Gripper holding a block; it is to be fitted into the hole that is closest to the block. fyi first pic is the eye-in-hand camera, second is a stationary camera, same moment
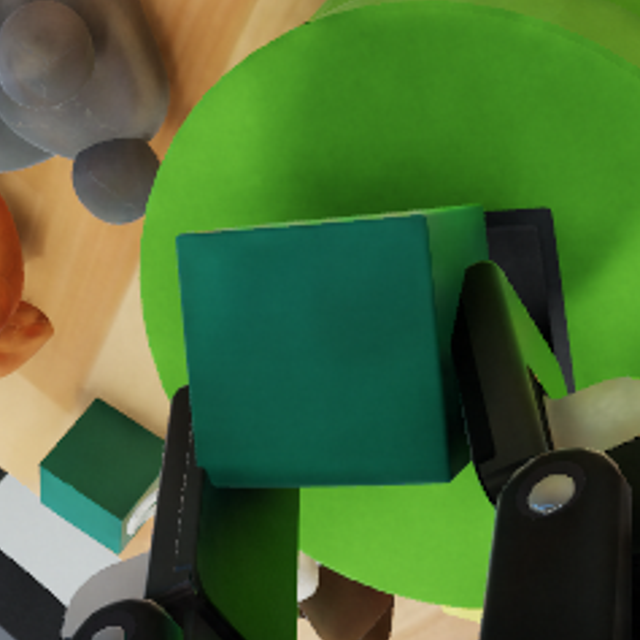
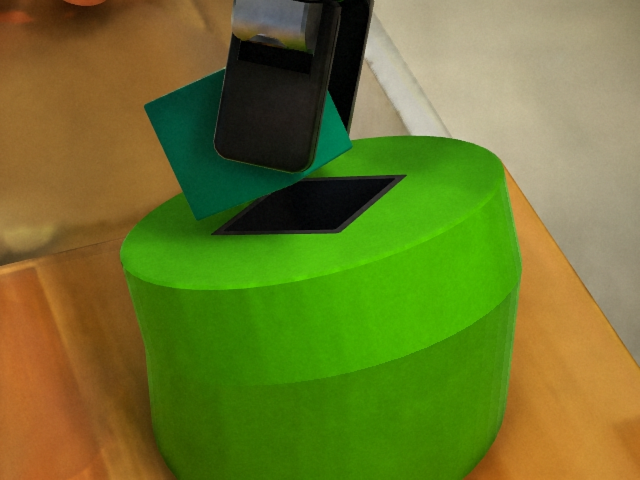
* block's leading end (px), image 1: [384, 325]
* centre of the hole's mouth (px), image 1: [440, 336]
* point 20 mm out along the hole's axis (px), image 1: [391, 403]
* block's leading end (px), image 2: [275, 184]
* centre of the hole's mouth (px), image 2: [309, 204]
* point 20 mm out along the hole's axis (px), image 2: [290, 123]
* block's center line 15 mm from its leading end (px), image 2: [248, 124]
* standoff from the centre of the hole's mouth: 7.1 mm
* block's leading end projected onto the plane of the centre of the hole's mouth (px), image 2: [282, 212]
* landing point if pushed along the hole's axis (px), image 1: [402, 304]

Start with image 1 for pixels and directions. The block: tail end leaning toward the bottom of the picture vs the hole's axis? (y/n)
no

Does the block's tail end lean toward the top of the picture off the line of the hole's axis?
yes

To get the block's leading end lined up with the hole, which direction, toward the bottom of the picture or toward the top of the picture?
down

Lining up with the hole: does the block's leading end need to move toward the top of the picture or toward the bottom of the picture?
down

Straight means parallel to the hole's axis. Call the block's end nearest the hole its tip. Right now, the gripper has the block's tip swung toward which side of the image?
Left

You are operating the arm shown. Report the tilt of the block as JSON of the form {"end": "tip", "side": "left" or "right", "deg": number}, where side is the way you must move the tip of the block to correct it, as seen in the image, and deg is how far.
{"end": "tip", "side": "right", "deg": 2}

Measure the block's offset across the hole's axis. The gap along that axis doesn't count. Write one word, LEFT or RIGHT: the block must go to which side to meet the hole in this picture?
RIGHT

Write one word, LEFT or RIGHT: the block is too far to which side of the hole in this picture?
LEFT

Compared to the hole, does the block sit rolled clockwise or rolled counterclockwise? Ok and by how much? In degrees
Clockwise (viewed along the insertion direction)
2° counterclockwise

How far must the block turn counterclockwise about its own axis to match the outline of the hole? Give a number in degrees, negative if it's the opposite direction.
-2

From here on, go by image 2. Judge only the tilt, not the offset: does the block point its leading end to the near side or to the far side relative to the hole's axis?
near side

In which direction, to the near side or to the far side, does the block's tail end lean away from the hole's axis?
far side
